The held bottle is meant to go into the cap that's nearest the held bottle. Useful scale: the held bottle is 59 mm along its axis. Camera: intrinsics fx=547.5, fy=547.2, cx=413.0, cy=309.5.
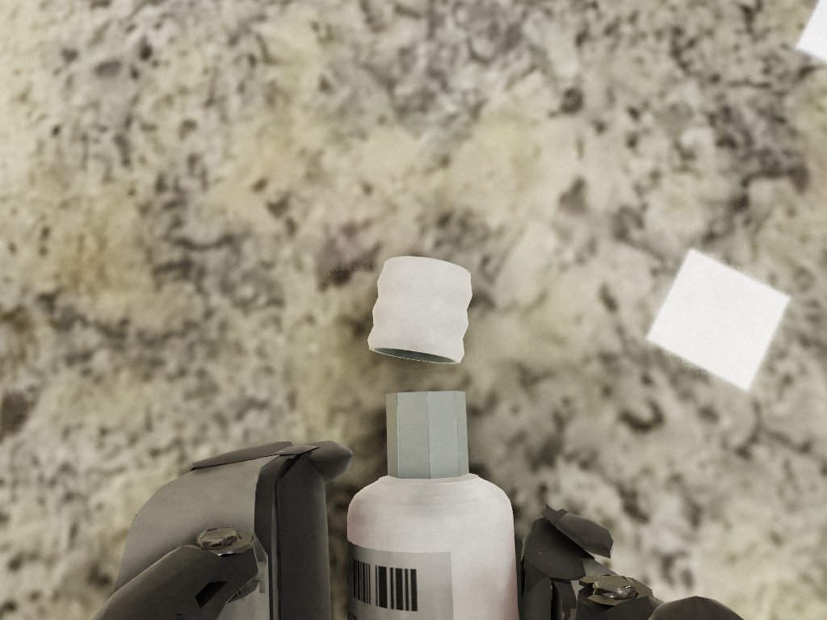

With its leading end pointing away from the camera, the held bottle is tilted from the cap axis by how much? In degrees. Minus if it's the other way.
0
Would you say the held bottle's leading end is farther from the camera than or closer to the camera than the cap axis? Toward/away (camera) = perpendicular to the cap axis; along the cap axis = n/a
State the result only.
closer
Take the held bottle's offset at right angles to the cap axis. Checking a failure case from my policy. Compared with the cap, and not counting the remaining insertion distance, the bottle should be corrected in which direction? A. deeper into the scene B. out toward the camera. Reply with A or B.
A
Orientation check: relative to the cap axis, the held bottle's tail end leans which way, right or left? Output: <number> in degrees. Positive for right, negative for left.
10
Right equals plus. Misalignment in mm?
3.4 mm
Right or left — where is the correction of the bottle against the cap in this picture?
Left
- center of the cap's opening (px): [414, 355]
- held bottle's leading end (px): [425, 392]
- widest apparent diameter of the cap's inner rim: 82 px
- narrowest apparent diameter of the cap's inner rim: 8 px
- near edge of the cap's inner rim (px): [414, 350]
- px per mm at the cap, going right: 4.7
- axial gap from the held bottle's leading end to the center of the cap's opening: 0.76 cm
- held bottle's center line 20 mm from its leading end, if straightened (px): [410, 493]
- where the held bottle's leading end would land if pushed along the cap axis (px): [430, 356]
